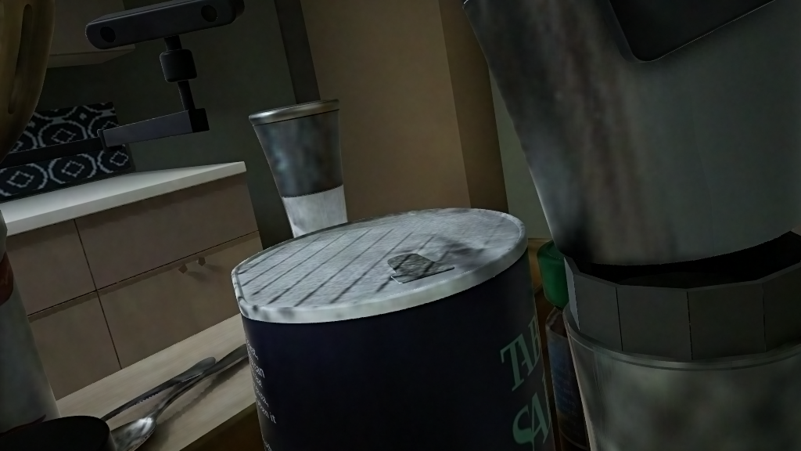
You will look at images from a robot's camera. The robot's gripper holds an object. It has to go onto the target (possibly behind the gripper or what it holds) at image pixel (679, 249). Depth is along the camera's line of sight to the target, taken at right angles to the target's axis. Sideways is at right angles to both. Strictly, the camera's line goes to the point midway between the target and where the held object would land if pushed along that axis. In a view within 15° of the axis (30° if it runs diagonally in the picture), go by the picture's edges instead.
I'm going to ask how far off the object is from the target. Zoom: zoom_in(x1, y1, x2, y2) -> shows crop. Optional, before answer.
zoom_in(441, 0, 801, 360)
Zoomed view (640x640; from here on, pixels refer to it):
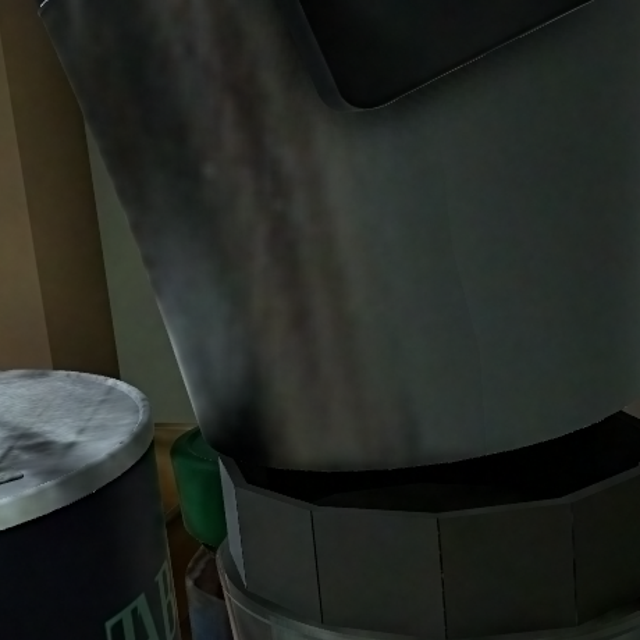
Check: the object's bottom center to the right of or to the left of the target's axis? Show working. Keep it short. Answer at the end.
Bottom at (408, 394), target at (423, 443)
Gap along the axis ≈ 3.4 mm
Pushed straight on, it lands at (410, 422)
Its miss has a component of 11.0 px left
Scale that way ≈ 9.69 px/mm
Offset = 11.0 / 9.69 = 1.1 mm
Answer: left
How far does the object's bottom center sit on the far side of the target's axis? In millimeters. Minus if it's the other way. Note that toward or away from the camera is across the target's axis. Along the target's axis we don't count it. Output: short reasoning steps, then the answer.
Bottom at (408, 394), target at (423, 443)
Gap along the axis ≈ 3.4 mm
Pushed straight on, it lands at (410, 422)
Its miss has a component of 21.5 px to the far side
Scale that way ≈ 2.69 px/mm
Offset = 21.5 / 2.69 = 8.0 mm
Answer: 8.0
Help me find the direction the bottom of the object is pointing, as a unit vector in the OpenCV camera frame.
[0.26, 0.94, 0.21]
